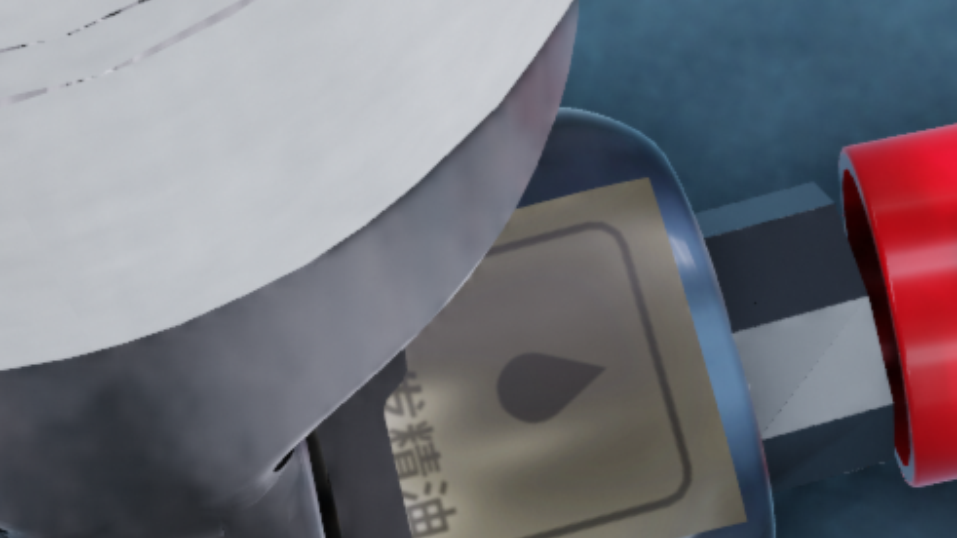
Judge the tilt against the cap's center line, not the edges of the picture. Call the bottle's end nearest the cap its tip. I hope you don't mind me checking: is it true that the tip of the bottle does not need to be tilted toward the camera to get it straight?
No
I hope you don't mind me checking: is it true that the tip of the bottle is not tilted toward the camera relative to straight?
Yes
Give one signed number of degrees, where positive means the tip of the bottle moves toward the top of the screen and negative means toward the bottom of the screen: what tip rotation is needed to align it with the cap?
-4
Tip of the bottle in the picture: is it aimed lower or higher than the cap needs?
higher
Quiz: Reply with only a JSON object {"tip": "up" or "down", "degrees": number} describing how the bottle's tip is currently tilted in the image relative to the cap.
{"tip": "up", "degrees": 4}
